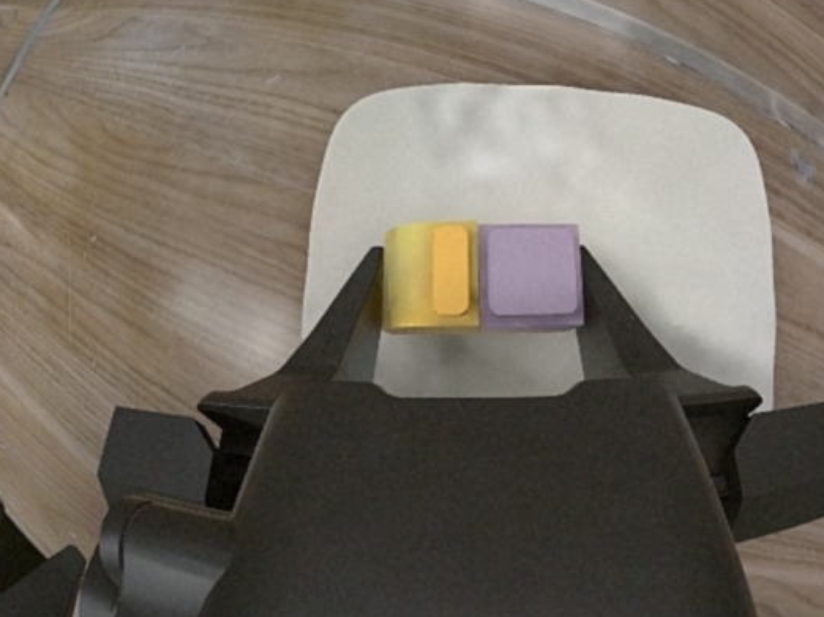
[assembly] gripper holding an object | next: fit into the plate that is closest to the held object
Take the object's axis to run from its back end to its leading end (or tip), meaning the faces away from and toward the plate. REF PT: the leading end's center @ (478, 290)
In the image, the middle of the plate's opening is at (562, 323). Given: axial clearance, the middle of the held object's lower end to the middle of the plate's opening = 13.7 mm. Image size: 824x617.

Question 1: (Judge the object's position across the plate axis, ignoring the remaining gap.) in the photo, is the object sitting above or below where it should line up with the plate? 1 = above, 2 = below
1

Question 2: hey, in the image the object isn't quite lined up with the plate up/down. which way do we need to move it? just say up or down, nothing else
down

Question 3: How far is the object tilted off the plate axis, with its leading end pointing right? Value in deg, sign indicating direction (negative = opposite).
1

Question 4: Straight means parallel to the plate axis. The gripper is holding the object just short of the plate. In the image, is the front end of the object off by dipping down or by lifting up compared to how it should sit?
down

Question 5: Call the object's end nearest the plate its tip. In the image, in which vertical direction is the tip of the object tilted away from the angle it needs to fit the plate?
Down

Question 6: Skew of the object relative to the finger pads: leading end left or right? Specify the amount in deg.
right, 1 deg

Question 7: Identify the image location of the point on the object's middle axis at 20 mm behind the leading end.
(478, 279)

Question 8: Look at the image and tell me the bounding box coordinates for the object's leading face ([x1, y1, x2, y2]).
[391, 247, 565, 334]

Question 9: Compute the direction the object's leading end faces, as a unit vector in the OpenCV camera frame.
[0.03, 0.16, 0.99]

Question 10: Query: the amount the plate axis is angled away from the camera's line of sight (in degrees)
12 deg

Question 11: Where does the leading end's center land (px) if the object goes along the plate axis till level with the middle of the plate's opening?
(477, 293)
